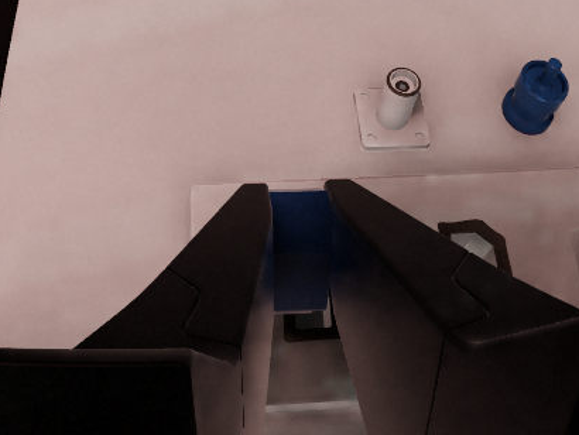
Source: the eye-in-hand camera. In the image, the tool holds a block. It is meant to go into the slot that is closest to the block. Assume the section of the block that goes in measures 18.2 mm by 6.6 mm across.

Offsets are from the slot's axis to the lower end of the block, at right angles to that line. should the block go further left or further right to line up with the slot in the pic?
further right

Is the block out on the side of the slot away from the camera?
No

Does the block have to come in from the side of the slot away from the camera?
No

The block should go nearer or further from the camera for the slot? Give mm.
Further, 4 mm.

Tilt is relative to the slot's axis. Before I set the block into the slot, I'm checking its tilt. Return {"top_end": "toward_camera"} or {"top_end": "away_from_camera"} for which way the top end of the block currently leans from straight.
{"top_end": "toward_camera"}

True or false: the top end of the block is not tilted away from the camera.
True
